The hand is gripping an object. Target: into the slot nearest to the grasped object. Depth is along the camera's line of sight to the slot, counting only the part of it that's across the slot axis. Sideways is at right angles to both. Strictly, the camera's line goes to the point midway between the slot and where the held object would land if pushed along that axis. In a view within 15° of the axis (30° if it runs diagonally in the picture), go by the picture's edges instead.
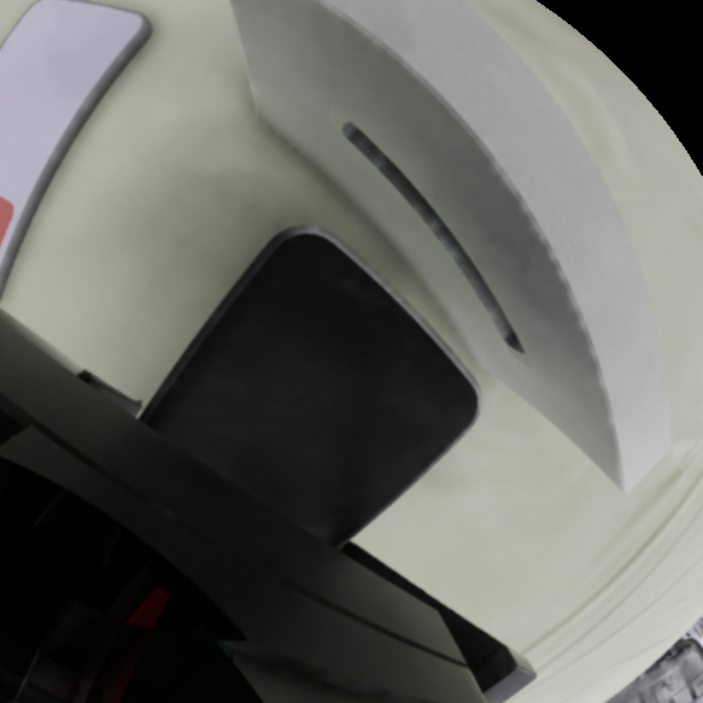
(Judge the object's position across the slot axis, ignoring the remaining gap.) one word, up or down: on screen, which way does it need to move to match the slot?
up
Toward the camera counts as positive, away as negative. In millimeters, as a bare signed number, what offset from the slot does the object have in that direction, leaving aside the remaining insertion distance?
-2.1
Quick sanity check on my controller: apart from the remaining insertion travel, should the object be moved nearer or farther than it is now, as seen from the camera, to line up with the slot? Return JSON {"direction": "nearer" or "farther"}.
{"direction": "nearer"}
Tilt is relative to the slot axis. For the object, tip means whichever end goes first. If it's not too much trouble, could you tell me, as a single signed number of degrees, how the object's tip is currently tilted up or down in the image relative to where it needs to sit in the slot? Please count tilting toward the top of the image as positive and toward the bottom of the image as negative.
+7°
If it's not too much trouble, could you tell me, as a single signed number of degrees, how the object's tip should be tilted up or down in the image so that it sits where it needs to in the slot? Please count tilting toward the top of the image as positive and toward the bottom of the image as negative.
-7°
